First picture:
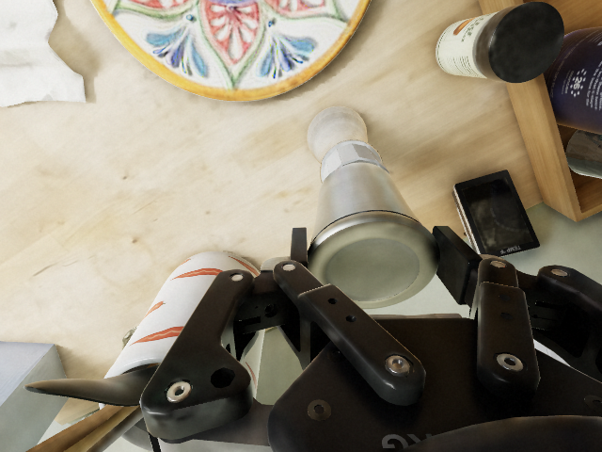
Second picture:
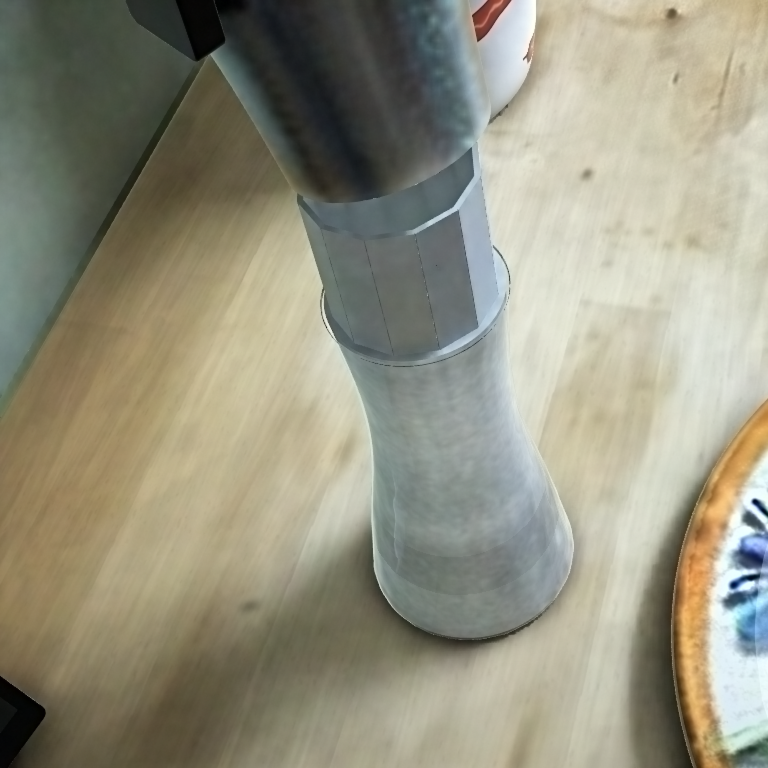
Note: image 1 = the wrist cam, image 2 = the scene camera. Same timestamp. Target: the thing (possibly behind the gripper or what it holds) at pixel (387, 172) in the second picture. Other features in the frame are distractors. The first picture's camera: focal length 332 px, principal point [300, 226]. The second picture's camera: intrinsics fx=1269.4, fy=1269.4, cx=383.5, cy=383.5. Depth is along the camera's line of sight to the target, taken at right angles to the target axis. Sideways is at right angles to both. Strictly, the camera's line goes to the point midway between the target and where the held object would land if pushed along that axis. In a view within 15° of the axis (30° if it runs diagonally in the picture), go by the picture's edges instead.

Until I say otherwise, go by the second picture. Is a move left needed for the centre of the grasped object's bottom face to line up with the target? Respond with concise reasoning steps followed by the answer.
Leading end at [386, 138], target at [387, 172]
Gap along the axis ≈ 7.3 mm
Pushed straight on, it lands at [392, 162]
Its miss has a component of 7.0 px right
Scale that way ≈ 4.47 px/mm
Offset = 7.0 / 4.47 = 1.6 mm
Answer: yes

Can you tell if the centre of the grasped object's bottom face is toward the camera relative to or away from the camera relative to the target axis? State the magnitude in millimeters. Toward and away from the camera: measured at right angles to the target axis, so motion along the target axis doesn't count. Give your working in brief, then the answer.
The second picture: leading end at [386, 138], target at [387, 172]
The first picture: leading end at [356, 196], target at [359, 190]
Let g be the gap along the axis, d the offset away from the second picture's camera, and s the offset to the right in the second picture
s ≈ 1.6 mm
In the second picture it looks 7.2 mm out along the axis: 0.75 g + 0.67 d = 7.2
In the first picture it looks -3.1 mm across the axis (right is positive): -0.86 d - 0.51 s = -3.1
Solving: g = 7.2 mm, d = 2.7 mm
Answer: away, 2.7 mm

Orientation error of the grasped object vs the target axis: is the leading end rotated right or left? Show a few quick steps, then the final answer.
Leading end at [386, 138]
30 mm back along its center line: [339, 15]
If it were straight, that would be at [361, 25]
The difference has a component of 19.9 px left
At about 4.91 px/mm, that's 19.9 / 4.91 = 4.1 mm
Its back end leans asin(4.1 / 30) = 8° that way, so its leading end points right
Answer: right

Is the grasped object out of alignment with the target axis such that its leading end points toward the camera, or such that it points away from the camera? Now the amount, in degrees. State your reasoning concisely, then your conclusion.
If it were straight, the grasped object would be seen about 50° from end-on
It's seen about 62° from end-on
Its back end leans 62 - 50 = 12° away from the camera, so its leading end points toward the camera
Answer: toward, 12°
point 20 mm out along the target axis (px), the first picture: [364, 201]
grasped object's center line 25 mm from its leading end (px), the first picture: [361, 221]
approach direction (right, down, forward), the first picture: [0.01, -0.44, 0.90]
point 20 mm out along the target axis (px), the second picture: [371, 102]
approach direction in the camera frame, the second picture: [0.17, 0.61, 0.78]
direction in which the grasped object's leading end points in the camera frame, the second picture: [0.33, 0.72, 0.61]
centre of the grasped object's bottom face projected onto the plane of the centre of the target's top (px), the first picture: [354, 192]
